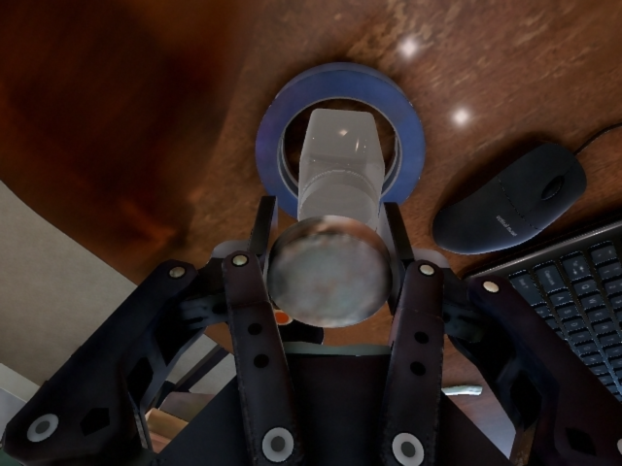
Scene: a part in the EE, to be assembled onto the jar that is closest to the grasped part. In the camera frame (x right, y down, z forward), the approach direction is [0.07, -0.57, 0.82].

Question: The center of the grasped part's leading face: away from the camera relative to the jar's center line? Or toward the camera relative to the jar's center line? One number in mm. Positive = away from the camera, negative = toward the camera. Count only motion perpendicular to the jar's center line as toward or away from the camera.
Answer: -3

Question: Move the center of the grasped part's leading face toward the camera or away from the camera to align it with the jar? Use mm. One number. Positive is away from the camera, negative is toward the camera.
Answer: 3
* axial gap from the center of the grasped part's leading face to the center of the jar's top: 37 mm
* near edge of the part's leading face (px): [330, 214]
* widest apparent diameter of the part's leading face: 122 px
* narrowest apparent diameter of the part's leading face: 95 px
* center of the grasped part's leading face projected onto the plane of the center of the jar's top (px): [331, 215]
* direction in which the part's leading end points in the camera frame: [0.06, -0.56, 0.83]
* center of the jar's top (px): [338, 220]
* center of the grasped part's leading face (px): [329, 266]
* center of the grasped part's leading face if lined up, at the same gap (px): [337, 272]

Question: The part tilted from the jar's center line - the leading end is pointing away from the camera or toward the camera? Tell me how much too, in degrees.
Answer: 1° away
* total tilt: 1°
